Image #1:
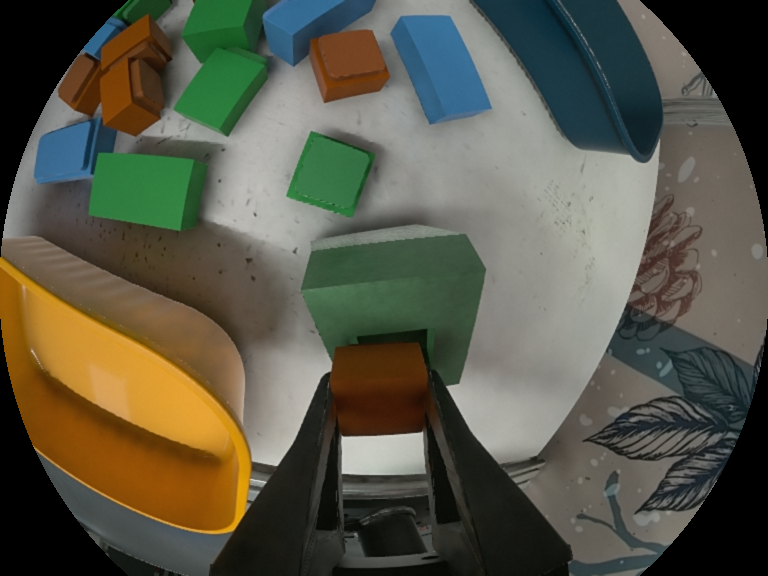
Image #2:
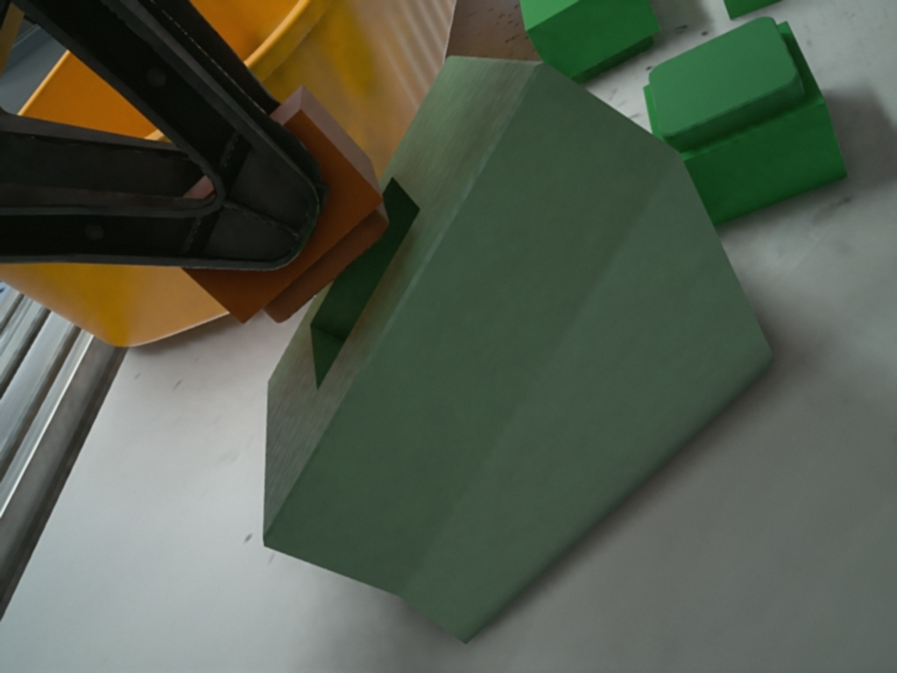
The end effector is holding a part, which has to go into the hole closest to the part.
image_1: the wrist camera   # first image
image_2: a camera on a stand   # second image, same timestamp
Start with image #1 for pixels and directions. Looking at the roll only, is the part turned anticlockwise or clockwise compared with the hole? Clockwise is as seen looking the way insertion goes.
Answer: clockwise
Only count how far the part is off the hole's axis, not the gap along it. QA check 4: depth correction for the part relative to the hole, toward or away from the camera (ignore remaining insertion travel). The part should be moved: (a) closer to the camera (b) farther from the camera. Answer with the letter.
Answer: a
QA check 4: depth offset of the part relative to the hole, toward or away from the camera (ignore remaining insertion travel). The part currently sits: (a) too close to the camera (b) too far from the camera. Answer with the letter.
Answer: b
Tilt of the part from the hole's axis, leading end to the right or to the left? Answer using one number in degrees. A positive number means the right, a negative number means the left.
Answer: 0
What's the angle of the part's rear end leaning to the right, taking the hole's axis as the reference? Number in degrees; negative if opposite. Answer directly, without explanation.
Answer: 0
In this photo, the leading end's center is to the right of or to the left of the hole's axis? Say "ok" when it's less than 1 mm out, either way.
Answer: left
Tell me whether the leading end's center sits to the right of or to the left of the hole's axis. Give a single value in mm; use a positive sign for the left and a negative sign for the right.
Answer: 7
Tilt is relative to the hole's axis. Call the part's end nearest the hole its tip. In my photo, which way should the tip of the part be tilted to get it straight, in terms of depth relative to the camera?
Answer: Toward the camera
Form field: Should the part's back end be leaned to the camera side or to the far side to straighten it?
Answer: The back end should be leaned 19° to the far side.
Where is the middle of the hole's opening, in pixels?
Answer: (394, 356)
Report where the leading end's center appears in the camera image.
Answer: (378, 367)
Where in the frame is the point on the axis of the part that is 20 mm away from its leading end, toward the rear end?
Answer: (380, 402)
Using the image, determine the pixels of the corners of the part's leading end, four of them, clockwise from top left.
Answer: (343, 343), (410, 340), (409, 387), (350, 390)
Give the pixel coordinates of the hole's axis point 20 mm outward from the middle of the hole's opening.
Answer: (398, 398)
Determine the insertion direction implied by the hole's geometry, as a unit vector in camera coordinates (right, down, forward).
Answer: [-0.06, -0.66, 0.75]
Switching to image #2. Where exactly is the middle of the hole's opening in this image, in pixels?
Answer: (357, 274)
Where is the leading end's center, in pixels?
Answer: (332, 255)
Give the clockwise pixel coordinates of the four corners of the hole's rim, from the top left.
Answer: (392, 176), (420, 209), (317, 391), (309, 324)
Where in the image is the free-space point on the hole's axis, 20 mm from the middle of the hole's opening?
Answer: (254, 221)
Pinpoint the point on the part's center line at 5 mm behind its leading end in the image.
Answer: (313, 236)
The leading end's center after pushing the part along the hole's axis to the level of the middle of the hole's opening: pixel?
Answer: (353, 266)
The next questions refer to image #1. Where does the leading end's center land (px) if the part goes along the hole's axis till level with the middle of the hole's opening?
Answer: (378, 359)
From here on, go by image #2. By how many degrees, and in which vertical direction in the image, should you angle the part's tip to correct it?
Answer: 18° up
